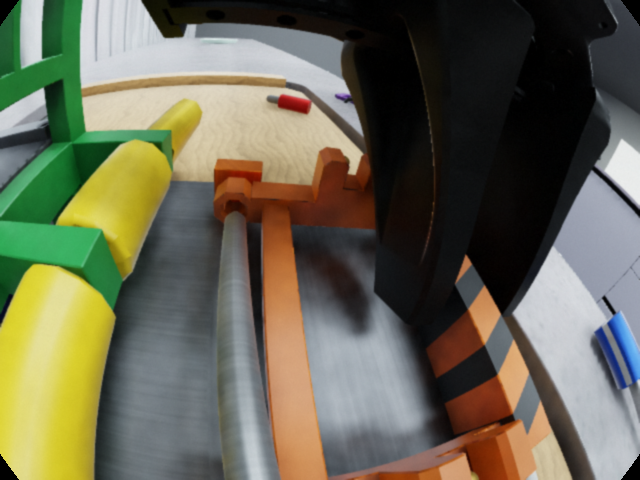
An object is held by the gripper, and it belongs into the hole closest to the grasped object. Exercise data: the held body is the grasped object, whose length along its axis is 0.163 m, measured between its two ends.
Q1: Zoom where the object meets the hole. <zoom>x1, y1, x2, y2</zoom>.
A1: <zoom>170, 160, 300, 290</zoom>
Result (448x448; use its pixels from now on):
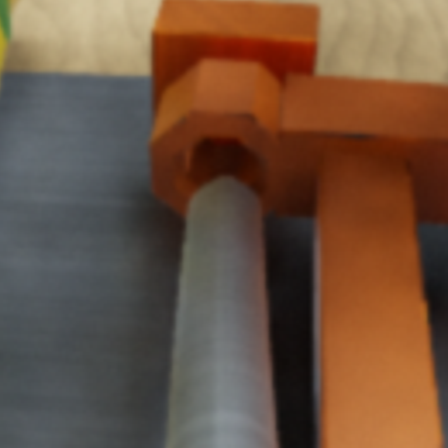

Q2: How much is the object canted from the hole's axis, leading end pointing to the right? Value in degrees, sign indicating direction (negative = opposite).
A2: -2.0

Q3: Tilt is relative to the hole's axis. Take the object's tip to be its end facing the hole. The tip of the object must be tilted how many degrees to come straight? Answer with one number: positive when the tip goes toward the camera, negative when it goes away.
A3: +14.9°

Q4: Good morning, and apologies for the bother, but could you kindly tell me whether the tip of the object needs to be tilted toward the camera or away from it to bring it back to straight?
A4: Toward

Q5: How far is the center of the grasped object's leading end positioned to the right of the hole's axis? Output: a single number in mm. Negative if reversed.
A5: 0.7

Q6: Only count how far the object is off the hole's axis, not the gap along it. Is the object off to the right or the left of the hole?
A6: It's off to the right.

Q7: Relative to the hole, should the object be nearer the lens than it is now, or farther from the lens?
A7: Farther
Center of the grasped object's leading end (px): (226, 188)
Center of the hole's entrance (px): (220, 173)
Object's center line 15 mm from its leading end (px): (223, 275)
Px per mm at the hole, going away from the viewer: 8.7
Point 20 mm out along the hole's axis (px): (198, 338)
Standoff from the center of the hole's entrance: 4.8 mm
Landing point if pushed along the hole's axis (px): (230, 154)
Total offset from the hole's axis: 2.4 mm
